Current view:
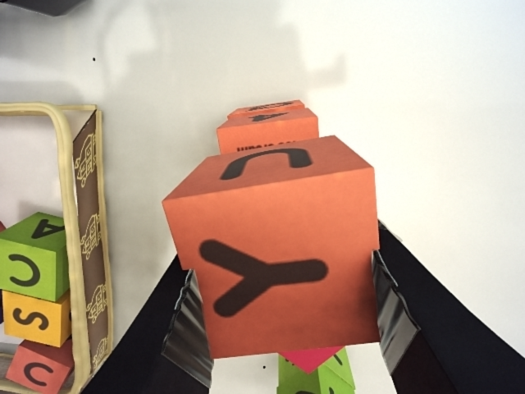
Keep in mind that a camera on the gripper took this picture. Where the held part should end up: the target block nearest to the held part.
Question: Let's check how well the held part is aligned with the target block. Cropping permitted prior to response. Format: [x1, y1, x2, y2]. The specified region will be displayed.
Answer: [120, 74, 440, 394]
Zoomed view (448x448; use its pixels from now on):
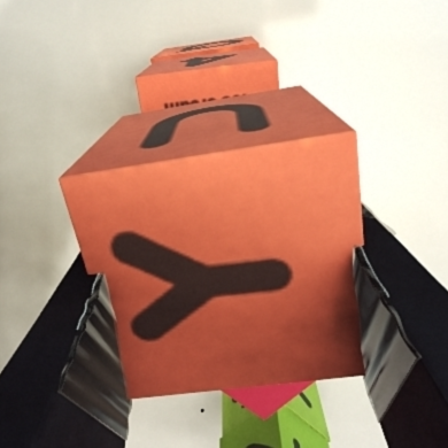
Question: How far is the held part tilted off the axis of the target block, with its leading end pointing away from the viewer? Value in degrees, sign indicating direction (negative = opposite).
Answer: 1
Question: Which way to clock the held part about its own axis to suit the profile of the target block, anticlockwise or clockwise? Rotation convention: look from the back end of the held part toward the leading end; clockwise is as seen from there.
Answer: clockwise
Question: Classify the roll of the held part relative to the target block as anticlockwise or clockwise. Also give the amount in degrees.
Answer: anticlockwise, 3 degrees
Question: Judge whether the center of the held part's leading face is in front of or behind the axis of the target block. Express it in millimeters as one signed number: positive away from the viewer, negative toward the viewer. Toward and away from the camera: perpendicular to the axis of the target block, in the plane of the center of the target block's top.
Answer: 4
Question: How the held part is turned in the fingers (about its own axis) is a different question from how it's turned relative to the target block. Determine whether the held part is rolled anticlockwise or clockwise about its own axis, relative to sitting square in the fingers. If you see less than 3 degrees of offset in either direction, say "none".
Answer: none
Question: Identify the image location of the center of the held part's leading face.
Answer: (224, 184)
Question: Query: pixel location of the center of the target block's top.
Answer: (213, 137)
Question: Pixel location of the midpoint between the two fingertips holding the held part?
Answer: (222, 204)
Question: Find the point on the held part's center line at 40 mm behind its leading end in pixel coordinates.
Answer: (225, 257)
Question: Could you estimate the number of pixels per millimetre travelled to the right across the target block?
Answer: 2.8
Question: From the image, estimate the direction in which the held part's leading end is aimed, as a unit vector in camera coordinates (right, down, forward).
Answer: [0.05, -0.34, 0.94]
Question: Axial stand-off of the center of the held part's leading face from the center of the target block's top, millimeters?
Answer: 35 mm
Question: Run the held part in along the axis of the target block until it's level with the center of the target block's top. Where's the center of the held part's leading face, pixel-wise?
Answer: (223, 148)
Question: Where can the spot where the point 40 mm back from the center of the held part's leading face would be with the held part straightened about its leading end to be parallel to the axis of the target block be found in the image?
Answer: (225, 260)
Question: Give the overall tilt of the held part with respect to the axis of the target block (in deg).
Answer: 1 degree
